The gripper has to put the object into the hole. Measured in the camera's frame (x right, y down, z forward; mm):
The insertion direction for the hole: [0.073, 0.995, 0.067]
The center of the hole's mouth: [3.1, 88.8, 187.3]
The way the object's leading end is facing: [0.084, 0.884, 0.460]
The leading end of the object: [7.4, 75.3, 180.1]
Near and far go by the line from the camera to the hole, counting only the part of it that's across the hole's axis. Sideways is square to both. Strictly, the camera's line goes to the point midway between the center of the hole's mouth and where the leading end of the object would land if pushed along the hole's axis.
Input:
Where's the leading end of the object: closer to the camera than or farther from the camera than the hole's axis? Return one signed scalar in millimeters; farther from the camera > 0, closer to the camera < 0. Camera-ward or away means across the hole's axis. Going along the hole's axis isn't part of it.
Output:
-6.4

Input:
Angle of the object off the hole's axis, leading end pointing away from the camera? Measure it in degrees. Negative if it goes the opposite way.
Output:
24

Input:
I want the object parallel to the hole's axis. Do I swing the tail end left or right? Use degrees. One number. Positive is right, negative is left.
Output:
1

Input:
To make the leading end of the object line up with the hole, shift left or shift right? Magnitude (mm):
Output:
left, 5.2 mm
